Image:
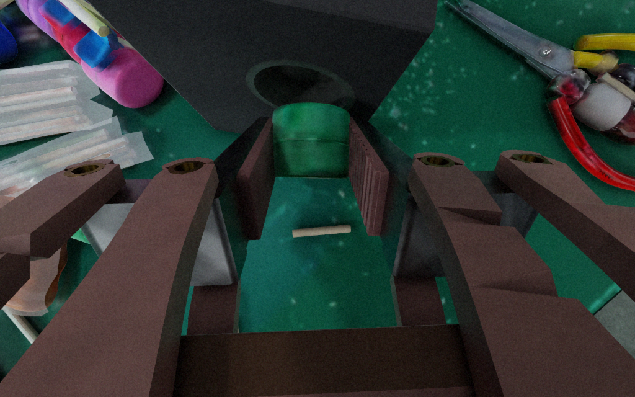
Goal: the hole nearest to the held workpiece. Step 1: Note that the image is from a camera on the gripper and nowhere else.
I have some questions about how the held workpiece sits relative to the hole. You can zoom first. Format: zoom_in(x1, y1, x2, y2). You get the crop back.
zoom_in(200, 10, 390, 200)
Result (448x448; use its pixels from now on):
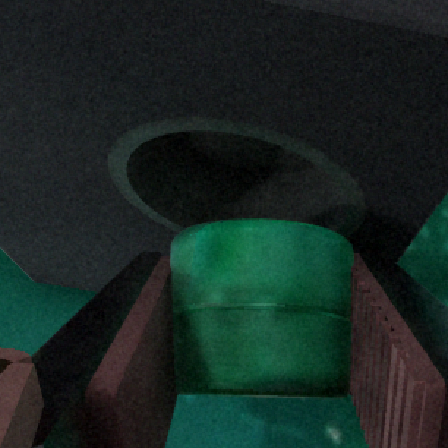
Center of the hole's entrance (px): (238, 199)
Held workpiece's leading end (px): (262, 244)
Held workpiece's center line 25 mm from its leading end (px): (259, 388)
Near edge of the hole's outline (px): (245, 134)
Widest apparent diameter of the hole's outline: 225 px
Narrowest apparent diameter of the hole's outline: 108 px
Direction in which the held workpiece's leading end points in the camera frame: [0.02, -1.00, -0.07]
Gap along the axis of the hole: 6 mm
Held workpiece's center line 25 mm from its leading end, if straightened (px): (240, 384)

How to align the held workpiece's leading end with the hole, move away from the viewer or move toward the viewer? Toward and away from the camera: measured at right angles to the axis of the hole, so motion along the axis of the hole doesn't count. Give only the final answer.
Toward

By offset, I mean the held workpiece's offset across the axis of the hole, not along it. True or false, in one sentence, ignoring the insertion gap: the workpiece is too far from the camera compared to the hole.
True, it is too far from the camera.

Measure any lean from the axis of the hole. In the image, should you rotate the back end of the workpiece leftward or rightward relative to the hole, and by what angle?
Leftward, 8°

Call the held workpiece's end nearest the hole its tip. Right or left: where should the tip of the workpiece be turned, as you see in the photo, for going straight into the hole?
right

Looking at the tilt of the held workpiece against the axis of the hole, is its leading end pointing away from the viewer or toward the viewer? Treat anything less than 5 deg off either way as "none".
Toward

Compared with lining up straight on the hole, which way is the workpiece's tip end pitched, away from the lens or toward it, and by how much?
Toward the lens, 8°

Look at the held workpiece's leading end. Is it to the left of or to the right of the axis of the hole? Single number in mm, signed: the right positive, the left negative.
5

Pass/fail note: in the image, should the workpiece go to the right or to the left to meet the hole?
To the left
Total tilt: 11 deg
